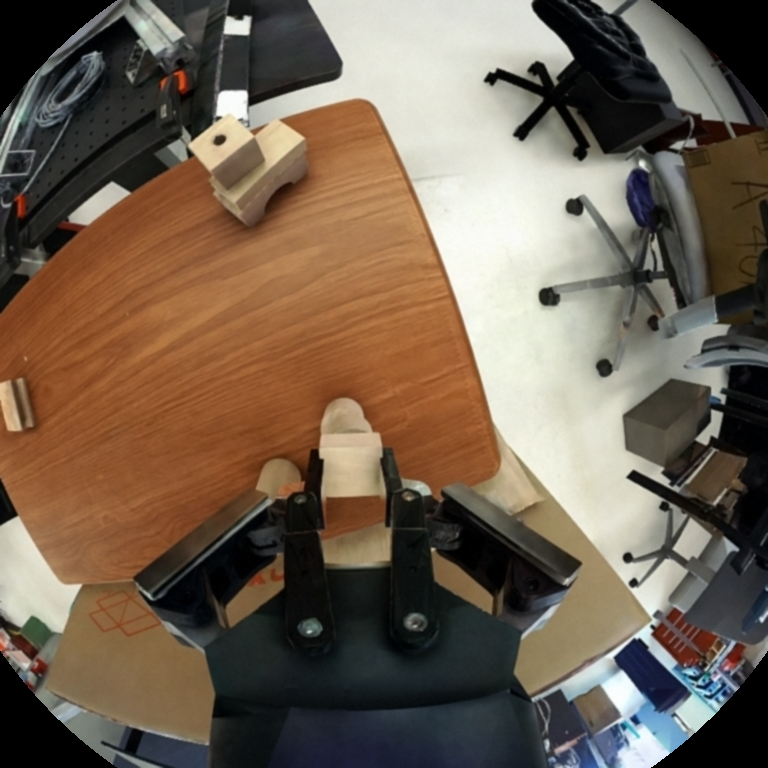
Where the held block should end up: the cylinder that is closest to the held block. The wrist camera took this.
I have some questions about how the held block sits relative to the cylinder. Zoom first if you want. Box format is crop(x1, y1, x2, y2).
crop(300, 390, 410, 500)
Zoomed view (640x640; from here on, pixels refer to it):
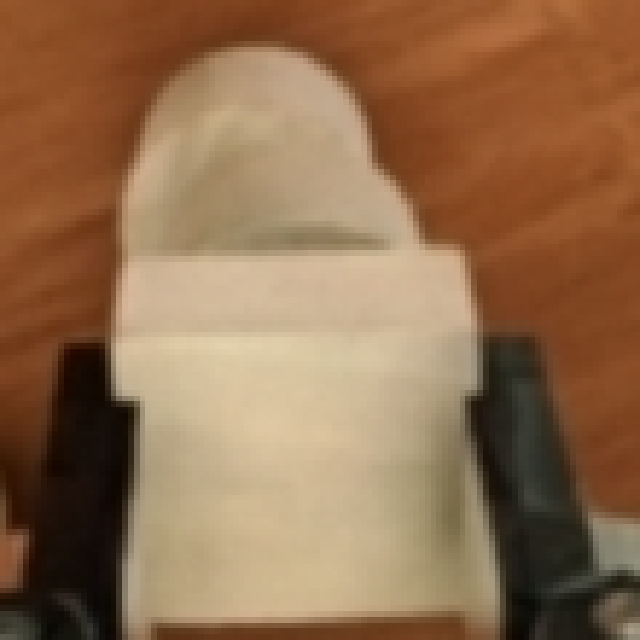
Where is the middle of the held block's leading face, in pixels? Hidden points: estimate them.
[299, 394]
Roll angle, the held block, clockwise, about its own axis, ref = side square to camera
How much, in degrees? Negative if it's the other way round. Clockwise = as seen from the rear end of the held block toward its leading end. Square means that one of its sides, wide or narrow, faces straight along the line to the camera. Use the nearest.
-1
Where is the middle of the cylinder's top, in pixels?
[296, 364]
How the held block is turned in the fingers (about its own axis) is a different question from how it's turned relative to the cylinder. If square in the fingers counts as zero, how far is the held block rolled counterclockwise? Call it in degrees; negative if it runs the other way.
2
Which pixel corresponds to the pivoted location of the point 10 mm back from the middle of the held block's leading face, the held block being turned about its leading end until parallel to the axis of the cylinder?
[301, 438]
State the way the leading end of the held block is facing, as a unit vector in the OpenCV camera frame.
[-0.11, -0.31, 0.94]
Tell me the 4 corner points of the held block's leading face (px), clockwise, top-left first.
[119, 255], [464, 242], [466, 517], [147, 531]
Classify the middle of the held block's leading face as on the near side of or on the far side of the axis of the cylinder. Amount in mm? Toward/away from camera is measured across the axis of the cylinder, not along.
0 mm
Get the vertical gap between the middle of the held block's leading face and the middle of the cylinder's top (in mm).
8
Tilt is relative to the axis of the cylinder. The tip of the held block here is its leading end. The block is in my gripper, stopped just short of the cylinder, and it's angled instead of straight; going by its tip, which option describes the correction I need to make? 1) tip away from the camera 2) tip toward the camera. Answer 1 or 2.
1
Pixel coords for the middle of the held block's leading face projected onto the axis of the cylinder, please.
[298, 394]
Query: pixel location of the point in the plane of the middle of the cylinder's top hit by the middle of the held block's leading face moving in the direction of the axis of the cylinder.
[297, 363]
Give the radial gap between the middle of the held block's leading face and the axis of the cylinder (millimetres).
0
